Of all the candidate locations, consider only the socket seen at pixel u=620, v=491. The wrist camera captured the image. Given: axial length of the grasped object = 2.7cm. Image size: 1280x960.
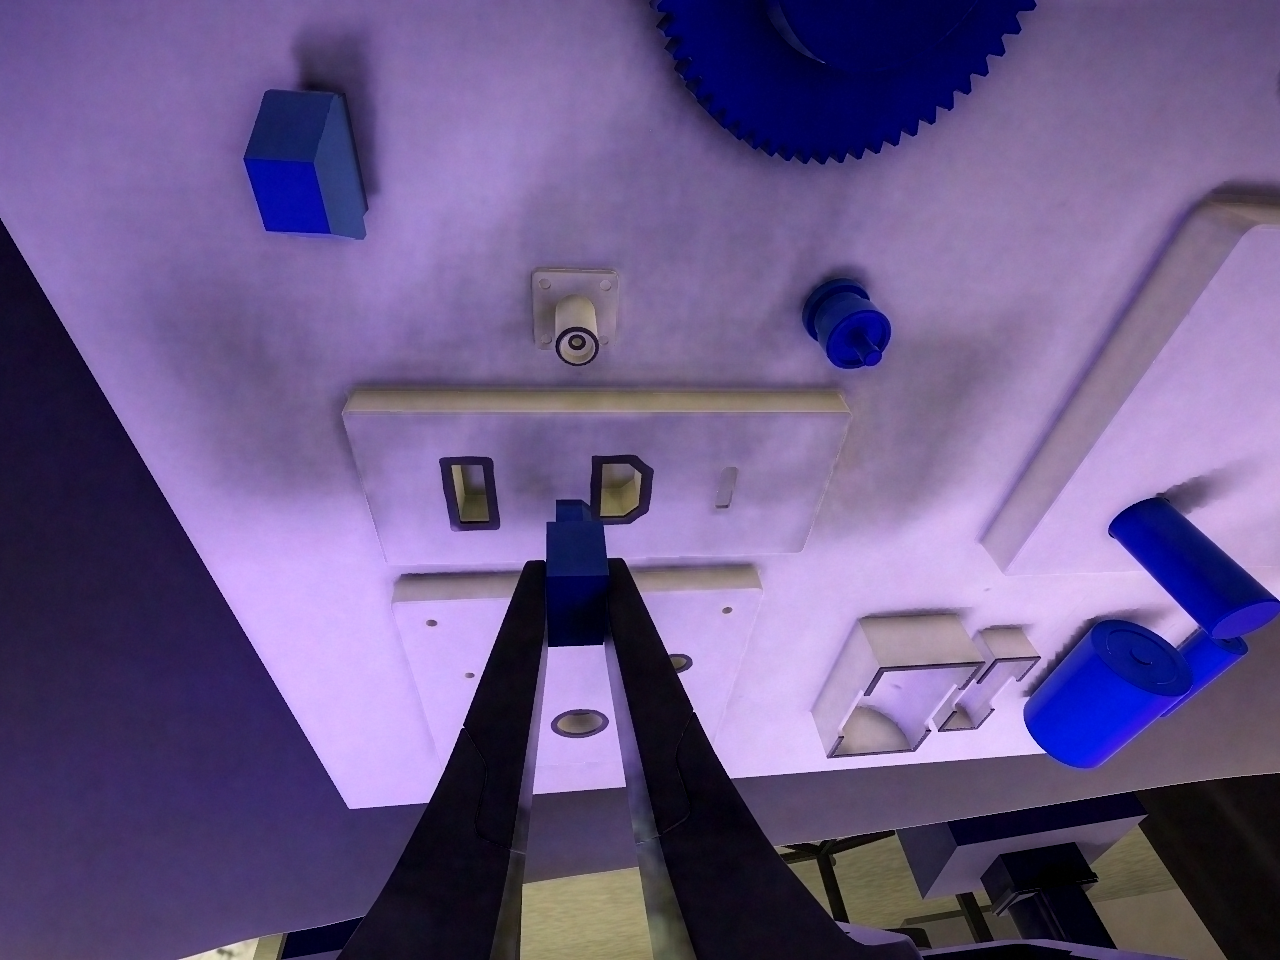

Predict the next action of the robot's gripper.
Swing the grasped object's tail end 4.6° away from the camera, pivoting on its leading end. Move the grasped object 0.012 m right. Then slide it straight in.
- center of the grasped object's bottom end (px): [572, 526]
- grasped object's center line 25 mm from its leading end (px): [576, 606]
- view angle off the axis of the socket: 42.2°
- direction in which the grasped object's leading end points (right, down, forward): [-0.12, -0.59, 0.80]
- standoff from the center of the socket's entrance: 0.012 m
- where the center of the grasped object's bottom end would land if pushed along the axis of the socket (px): [571, 493]
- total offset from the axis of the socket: 0.012 m
